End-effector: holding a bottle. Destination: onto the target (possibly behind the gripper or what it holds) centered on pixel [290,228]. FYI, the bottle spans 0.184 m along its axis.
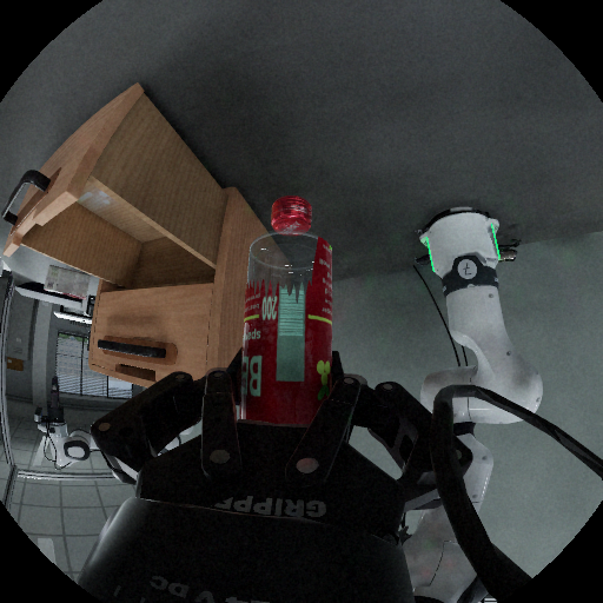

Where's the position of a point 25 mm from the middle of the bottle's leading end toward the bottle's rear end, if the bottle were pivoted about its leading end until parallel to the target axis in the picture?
[289, 283]
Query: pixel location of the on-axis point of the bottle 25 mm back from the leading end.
[289, 282]
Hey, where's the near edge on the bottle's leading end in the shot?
[291, 226]
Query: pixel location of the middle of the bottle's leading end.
[290, 247]
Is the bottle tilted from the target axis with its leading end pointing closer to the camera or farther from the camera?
Farther
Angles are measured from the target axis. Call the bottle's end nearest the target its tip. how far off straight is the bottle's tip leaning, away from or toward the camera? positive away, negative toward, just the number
+3°
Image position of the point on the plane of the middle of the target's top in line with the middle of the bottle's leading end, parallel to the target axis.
[291, 229]
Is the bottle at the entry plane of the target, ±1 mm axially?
No
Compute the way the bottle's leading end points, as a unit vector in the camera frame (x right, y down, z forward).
[0.02, -0.96, 0.29]
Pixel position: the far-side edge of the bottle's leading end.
[289, 263]
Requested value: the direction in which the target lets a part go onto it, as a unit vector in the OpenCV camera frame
[0.02, -0.97, 0.23]
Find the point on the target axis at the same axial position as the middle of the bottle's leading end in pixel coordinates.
[290, 247]
